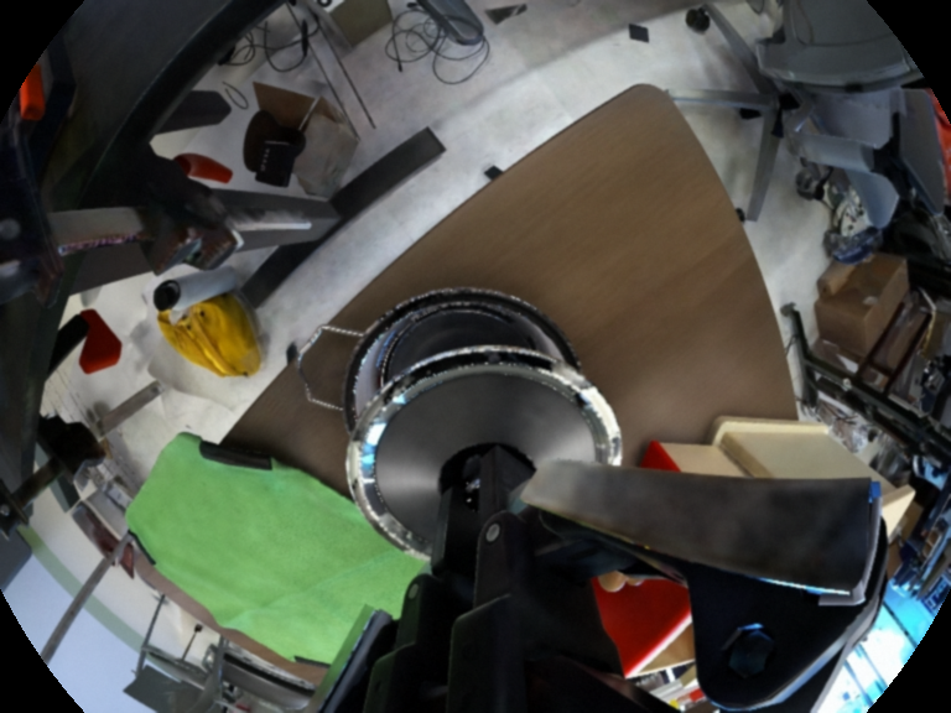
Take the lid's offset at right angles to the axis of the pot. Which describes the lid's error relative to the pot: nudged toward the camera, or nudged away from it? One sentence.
It's nudged away from the camera.
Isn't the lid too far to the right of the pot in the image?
Yes
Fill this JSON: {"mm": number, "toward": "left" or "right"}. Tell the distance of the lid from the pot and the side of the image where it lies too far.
{"mm": 6.1, "toward": "right"}
